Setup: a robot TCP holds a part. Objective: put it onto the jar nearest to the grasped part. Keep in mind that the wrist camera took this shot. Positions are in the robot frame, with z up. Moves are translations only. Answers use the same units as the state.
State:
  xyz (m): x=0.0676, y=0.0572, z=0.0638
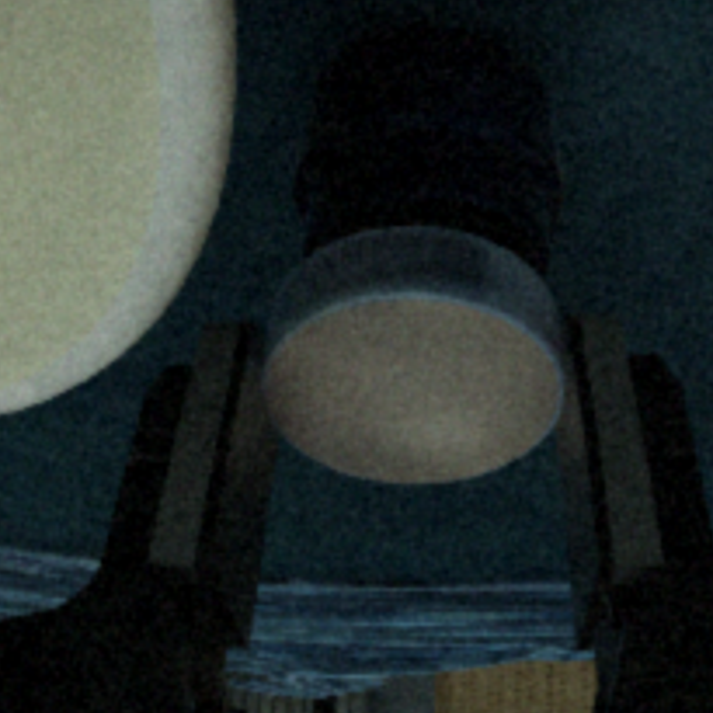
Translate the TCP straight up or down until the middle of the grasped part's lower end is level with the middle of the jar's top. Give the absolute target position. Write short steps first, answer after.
Now at x=0.0676, y=0.0572, z=0.0638
Move by x=0.0000, y=0.0000, z=-0.0114
x: 0.0676 + 0.0000 = 0.0676
y: 0.0572 + 0.0000 = 0.0572
z: 0.0638 - 0.0114 = 0.0524
Final answer: x=0.0676, y=0.0572, z=0.0524
